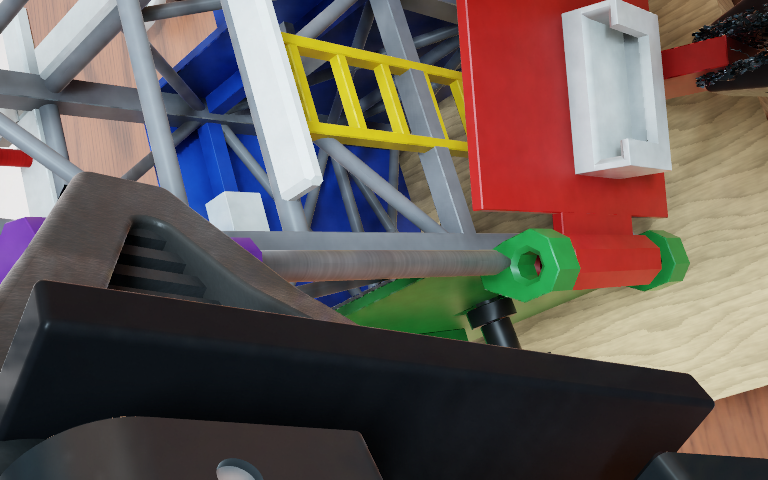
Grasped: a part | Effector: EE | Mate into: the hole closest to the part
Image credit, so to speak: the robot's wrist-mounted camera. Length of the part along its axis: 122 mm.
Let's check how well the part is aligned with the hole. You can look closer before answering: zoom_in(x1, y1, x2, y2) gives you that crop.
zoom_in(400, 180, 540, 320)
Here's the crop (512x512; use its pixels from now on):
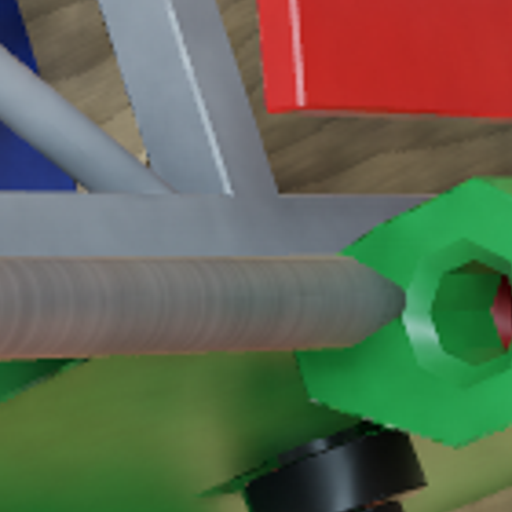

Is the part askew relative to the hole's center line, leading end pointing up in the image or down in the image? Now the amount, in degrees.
0 deg

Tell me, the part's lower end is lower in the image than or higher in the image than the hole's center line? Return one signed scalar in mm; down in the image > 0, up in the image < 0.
-1.0

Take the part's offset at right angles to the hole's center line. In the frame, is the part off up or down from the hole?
up

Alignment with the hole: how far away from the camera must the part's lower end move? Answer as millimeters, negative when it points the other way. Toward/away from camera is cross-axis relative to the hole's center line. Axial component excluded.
-4.8

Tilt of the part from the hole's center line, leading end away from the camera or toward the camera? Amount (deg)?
1 deg toward

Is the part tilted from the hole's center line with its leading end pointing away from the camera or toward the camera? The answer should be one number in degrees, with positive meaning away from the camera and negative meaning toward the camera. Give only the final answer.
-1

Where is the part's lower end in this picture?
(394, 300)

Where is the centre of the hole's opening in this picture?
(463, 313)

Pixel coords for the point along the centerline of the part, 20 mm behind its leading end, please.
(206, 304)

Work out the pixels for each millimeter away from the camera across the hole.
13.0

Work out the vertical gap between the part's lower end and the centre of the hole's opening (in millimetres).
0.9

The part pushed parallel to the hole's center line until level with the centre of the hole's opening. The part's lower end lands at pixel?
(402, 300)

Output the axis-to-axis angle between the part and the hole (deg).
1
